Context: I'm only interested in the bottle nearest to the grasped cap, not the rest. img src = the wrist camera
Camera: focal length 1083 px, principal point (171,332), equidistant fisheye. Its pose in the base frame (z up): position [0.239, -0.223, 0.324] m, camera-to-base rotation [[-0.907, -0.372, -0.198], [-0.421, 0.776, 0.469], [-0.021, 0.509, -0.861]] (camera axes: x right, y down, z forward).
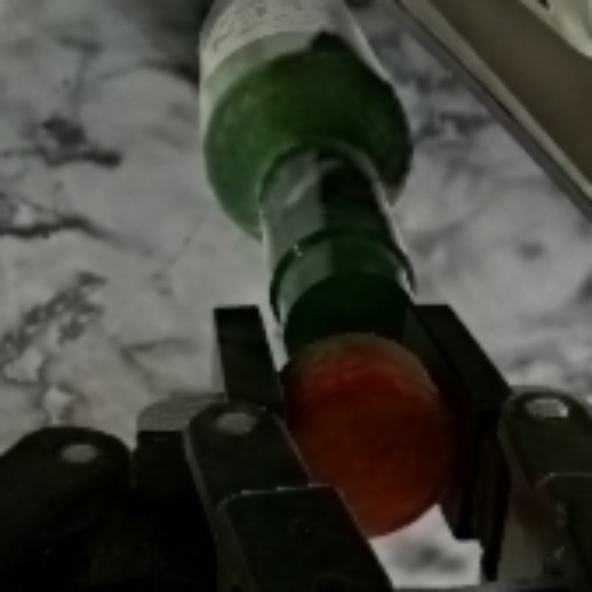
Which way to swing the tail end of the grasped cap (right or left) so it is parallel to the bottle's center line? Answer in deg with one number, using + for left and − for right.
+6

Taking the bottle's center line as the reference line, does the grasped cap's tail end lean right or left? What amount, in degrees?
6° right

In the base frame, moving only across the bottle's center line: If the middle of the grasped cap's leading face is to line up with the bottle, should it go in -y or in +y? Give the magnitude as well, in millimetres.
3 mm -y

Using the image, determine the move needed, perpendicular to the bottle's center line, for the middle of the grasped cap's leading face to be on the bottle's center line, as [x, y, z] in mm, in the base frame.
[-2.0, -2.7, 0.0]

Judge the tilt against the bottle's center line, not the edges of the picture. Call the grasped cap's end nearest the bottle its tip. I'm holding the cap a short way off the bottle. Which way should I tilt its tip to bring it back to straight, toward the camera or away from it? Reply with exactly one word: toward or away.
toward

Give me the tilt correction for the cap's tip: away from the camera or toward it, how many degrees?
Toward the camera, 6°

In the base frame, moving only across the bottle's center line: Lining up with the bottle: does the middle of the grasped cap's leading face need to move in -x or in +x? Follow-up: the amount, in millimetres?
2 mm -x

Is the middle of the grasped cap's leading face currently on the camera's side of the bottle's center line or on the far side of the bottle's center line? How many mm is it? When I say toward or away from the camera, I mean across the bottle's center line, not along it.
1 mm to the far side

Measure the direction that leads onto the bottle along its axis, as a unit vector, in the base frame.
[0.00, 0.00, -1.00]
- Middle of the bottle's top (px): (352,333)
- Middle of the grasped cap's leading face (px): (348,412)
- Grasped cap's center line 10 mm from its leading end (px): (362,445)
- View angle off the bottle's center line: 32°
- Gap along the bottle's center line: 20 mm
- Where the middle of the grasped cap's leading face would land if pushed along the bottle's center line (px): (333,341)
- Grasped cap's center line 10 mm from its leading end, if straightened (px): (356,453)
